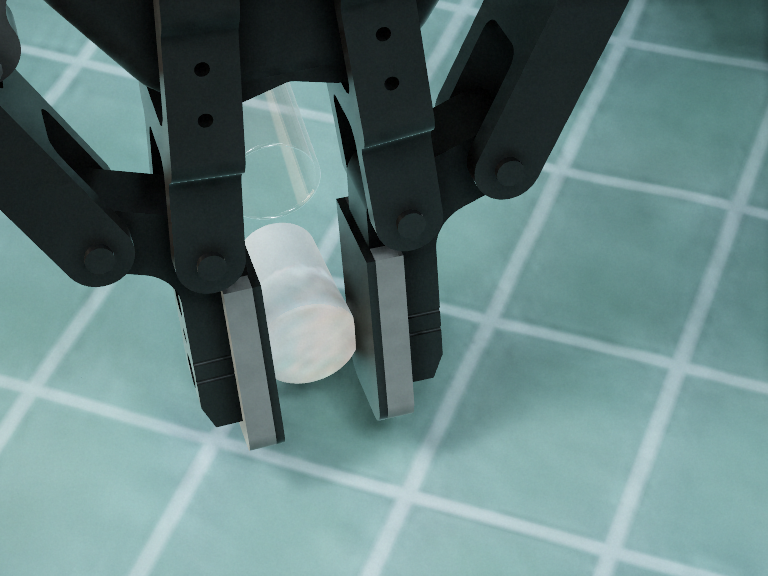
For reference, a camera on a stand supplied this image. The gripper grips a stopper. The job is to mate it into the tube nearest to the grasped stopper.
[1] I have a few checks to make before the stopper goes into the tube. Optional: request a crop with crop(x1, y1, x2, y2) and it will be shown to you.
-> crop(80, 20, 440, 380)
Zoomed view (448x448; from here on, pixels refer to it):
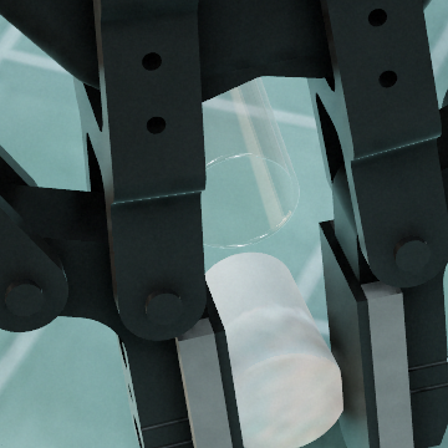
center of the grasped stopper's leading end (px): (243, 289)
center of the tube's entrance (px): (238, 202)
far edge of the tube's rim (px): (251, 242)
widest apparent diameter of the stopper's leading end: 101 px
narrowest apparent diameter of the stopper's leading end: 76 px
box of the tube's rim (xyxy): [183, 157, 294, 245]
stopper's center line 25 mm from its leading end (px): (279, 392)
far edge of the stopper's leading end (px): (255, 325)
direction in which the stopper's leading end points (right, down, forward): [-0.26, -0.63, 0.73]
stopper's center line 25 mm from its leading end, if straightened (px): (278, 400)
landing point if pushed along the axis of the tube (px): (231, 251)
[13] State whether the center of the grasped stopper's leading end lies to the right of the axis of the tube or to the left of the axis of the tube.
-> left
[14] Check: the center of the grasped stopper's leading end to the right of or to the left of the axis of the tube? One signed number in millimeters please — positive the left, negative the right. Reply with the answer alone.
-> 3.6
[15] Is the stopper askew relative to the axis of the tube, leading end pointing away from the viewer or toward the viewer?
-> away
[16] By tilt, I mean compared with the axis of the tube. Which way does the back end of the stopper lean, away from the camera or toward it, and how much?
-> Toward the camera, 4 degrees.
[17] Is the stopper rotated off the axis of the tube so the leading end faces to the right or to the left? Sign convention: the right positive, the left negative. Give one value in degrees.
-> -1
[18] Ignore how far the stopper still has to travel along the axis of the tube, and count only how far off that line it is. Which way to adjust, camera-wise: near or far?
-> Near.
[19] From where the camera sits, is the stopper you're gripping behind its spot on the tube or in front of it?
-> Behind
